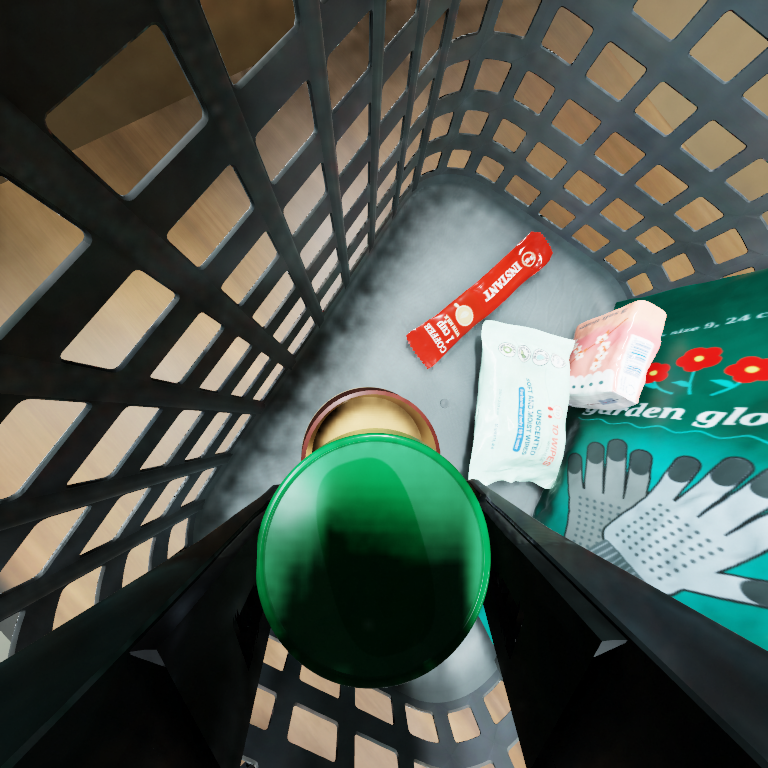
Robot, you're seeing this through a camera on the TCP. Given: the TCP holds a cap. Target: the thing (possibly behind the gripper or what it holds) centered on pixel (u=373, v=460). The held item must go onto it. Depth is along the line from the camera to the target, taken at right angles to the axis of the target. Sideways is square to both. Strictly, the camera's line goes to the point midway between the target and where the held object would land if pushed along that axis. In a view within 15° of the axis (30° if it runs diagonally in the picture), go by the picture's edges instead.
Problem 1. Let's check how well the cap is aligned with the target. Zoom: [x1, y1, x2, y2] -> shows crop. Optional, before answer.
[190, 330, 600, 740]
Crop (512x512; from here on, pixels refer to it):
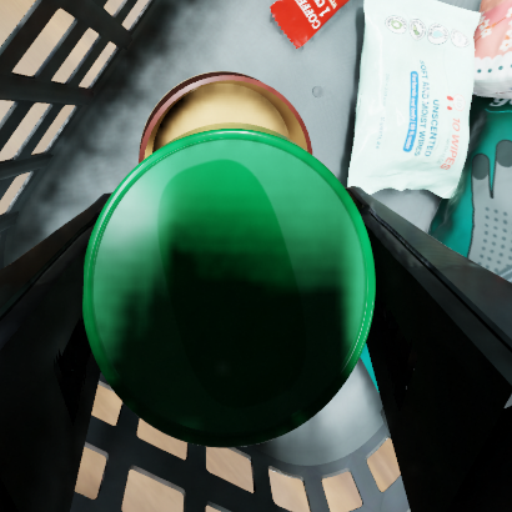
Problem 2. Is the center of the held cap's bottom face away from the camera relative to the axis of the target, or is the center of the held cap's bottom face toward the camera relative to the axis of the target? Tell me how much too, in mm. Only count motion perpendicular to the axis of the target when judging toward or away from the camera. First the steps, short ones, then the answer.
Leading end at (231, 239), target at (229, 162)
Gap along the axis ≈ 11.2 mm
Pushed straight on, it lands at (227, 223)
Its miss has a component of 55.1 px away from the camera
Scale that way ≈ 3.07 px/mm
Offset = 55.1 / 3.07 = 17.9 mm
Final answer: away, 17.9 mm
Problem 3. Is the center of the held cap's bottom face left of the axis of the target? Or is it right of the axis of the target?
left
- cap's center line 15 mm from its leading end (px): (230, 266)
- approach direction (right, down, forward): [-0.15, 0.11, 0.98]
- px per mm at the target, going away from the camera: 3.0
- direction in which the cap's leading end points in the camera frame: [-0.03, 0.13, 0.99]
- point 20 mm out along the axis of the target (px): (237, 177)
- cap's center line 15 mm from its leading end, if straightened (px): (238, 267)
